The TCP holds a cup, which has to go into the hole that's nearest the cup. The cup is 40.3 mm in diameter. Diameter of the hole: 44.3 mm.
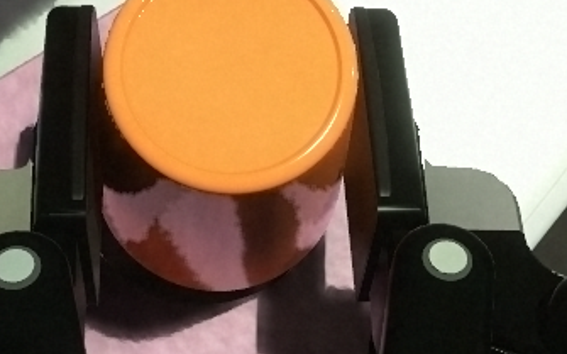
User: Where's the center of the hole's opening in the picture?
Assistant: [203, 173]
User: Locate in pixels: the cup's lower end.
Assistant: [218, 168]
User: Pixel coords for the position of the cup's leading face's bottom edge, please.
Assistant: [218, 291]
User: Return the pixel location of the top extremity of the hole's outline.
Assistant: [204, 47]
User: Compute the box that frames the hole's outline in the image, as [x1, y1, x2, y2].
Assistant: [73, 47, 332, 303]
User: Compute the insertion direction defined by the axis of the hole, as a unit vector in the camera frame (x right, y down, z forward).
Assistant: [-0.06, 0.15, 0.99]
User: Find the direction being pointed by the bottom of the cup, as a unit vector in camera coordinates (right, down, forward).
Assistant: [-0.07, 0.22, 0.97]
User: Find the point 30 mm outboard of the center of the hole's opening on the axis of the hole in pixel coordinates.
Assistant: [206, 142]
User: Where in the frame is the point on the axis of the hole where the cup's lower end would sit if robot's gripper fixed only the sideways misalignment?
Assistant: [204, 166]
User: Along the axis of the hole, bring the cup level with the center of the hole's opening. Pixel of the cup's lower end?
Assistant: [217, 175]
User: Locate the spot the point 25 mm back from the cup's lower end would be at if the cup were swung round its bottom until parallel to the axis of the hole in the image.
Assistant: [222, 141]
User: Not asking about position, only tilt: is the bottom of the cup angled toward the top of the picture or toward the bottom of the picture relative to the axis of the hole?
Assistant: down
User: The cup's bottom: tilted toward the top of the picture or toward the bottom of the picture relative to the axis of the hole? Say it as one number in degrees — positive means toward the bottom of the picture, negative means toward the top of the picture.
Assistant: 4
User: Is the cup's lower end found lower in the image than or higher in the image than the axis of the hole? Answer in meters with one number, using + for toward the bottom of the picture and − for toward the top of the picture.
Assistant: 0.0003
